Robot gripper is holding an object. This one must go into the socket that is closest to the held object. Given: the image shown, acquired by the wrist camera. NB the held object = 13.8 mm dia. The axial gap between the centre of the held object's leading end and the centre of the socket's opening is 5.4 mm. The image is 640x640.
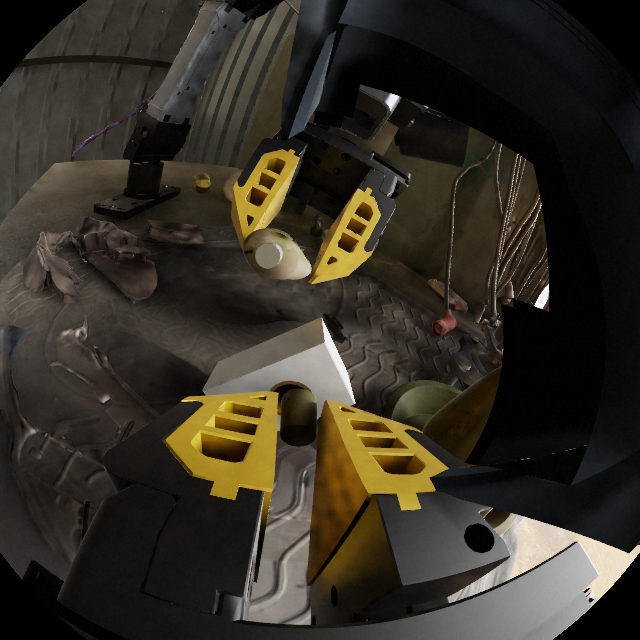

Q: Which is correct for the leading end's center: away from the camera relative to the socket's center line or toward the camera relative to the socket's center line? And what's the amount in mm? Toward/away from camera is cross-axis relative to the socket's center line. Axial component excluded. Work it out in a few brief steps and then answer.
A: Leading end at (299, 401), socket at (290, 400)
Gap along the axis ≈ 5.4 mm
Pushed straight in, it lands at (299, 393)
Its miss has a component of 7.6 px toward the camera
Scale that way ≈ 1.94 px/mm
Offset = 7.6 / 1.94 = 3.9 mm
=> Toward, 3.9 mm

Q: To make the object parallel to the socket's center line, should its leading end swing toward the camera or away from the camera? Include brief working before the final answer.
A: Leading end at (299, 401)
10 mm back along its center line: (298, 419)
If it were straight, that would be at (298, 418)
The difference has a component of 1.9 px away from the camera
At about 2.05 px/mm, that's 1.9 / 2.05 = 0.9 mm
Its tail end leans asin(0.9 / 10) = 5° that way, so its leading end points toward the camera
=> Away

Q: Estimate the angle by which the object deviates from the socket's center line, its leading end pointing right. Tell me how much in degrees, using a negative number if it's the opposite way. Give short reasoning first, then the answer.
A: Leading end at (299, 401)
10 mm back along its center line: (298, 419)
If it were straight, that would be at (298, 418)
The difference has a component of 0.0 px right
At about 2.78 px/mm, that's 0.0 / 2.78 = 0.0 mm
Its tail end leans asin(0.0 / 10) = 0° that way
=> 0

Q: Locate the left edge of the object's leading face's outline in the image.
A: (281, 400)

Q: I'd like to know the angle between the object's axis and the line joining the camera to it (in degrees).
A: 43°
